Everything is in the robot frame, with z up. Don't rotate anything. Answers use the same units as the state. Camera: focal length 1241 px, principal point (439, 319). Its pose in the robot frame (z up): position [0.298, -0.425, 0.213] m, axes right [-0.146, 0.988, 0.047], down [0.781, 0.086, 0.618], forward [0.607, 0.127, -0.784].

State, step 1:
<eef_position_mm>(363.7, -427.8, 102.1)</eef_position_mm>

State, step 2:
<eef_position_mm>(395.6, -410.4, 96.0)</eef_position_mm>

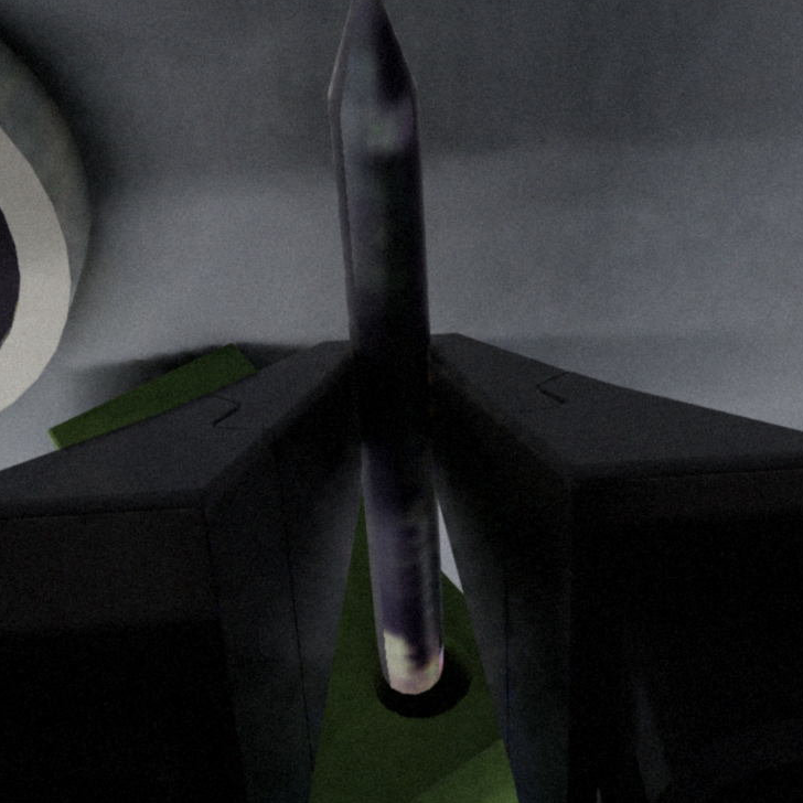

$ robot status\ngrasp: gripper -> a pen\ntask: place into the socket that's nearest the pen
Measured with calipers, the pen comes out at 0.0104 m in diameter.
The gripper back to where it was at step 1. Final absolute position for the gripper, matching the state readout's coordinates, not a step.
(363.7, -427.8, 102.1)
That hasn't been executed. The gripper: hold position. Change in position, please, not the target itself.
(0.0, 0.0, 0.0)
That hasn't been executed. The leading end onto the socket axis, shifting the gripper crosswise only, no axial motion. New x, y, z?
(395.2, -408.9, 96.4)
